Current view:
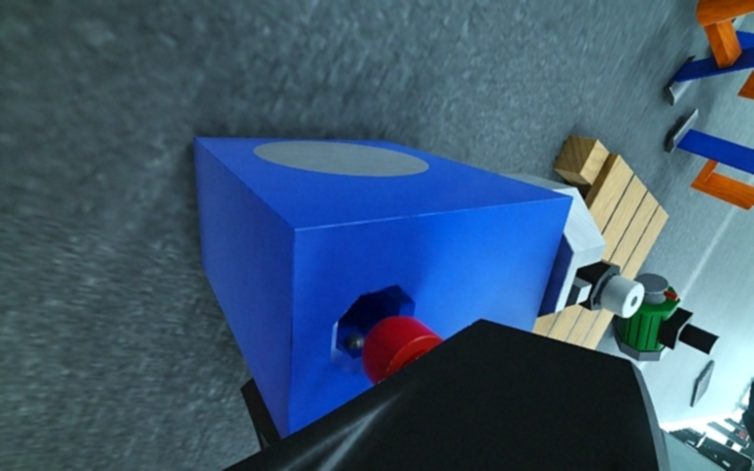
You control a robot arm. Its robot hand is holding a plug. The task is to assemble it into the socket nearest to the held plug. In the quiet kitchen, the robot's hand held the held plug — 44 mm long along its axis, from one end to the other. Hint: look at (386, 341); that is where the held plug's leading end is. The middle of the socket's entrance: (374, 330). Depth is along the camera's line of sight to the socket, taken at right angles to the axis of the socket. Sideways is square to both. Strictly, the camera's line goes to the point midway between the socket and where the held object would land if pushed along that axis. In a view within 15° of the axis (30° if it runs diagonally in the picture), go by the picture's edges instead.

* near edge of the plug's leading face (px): (370, 325)
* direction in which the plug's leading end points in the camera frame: [-0.49, -0.28, 0.83]
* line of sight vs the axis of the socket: 49 degrees
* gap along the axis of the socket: 0.0041 m
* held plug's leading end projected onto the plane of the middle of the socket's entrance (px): (376, 331)
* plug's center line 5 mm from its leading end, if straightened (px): (400, 355)

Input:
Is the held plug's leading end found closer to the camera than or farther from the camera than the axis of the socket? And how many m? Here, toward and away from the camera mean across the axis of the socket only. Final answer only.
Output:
0.0005 m farther

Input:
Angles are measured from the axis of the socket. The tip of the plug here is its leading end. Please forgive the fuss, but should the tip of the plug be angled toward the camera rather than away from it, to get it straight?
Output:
Yes

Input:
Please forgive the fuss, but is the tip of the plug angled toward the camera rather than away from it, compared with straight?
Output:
No

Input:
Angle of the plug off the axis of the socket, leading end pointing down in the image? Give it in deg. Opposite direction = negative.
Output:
0
